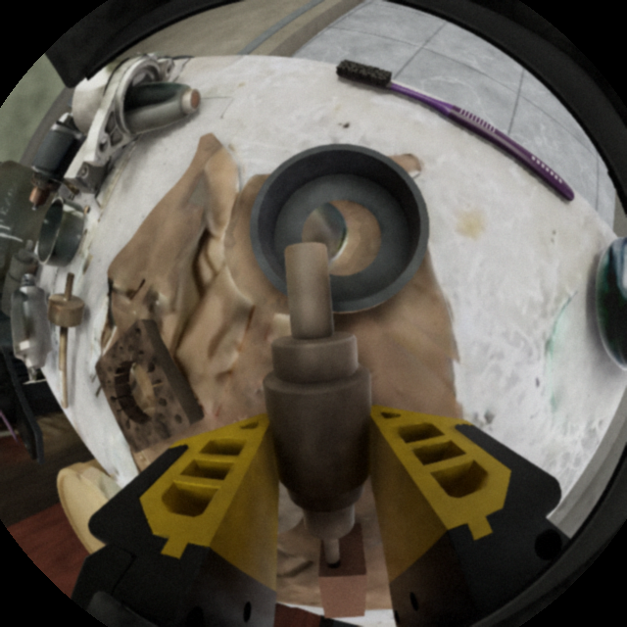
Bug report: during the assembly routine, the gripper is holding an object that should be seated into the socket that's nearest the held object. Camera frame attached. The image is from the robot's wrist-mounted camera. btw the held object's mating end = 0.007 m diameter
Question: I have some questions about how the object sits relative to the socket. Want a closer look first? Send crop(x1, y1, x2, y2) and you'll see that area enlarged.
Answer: crop(270, 490, 370, 590)
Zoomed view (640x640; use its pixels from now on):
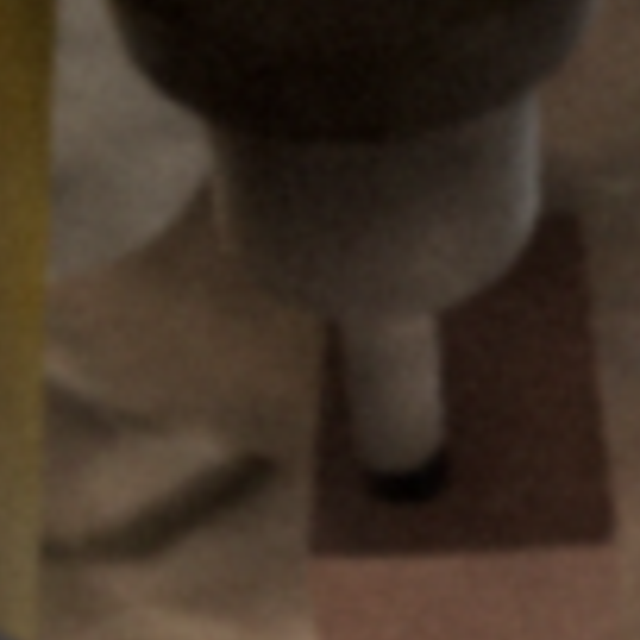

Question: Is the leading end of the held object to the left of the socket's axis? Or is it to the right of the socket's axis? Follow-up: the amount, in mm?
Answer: 0.2 mm left

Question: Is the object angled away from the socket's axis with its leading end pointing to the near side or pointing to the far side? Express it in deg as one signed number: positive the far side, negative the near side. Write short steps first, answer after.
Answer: Leading end at [398, 442]
30 mm back along its center line: [379, 232]
If it were straight, that would be at [377, 207]
The difference has a component of 24.5 px to the near side
At about 8.96 px/mm, that's 24.5 / 8.96 = 2.7 mm
Its tail end leans asin(2.7 / 30) = 5° that way, so its leading end points to the far side
=> 5
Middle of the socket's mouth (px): [404, 470]
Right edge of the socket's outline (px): [453, 466]
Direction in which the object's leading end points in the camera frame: [0.08, 1.00, 0.05]
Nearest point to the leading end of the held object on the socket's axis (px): [403, 460]
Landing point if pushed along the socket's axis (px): [399, 453]
